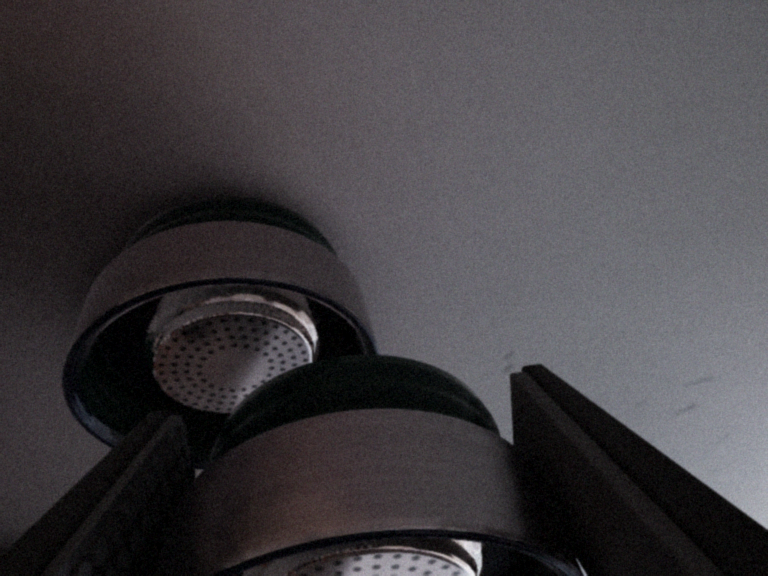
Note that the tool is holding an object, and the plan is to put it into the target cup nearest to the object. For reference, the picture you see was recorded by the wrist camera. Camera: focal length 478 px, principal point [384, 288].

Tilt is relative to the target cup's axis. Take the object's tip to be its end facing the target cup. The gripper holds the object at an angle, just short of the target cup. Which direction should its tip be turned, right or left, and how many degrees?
Left, 7 degrees

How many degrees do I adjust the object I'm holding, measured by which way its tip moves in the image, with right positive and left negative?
-7°

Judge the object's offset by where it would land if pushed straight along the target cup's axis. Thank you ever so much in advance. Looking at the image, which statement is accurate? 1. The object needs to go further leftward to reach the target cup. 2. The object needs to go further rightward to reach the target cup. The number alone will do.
1

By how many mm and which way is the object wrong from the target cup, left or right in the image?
25.2 mm right

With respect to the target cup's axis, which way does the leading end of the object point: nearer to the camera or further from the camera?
further

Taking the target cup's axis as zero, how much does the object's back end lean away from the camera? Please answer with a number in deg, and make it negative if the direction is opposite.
-10

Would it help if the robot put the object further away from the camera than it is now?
No

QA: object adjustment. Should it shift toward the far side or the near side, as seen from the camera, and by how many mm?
Near side, 4.1 mm

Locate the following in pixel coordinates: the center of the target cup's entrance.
[236, 392]

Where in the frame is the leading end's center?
[358, 459]

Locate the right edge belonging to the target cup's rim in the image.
[374, 373]

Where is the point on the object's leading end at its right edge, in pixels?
[491, 450]

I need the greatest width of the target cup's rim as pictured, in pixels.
300 px

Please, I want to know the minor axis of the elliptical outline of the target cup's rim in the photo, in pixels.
181 px

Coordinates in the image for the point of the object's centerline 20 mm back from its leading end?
[365, 551]

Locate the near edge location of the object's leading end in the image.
[362, 352]

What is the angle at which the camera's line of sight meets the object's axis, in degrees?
52°

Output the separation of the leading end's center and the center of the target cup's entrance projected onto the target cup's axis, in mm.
19.0 mm

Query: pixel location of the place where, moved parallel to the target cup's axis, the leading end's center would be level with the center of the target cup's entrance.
[344, 388]

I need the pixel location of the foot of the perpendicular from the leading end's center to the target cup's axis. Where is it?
[235, 470]

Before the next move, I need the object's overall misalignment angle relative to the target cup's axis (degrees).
12°
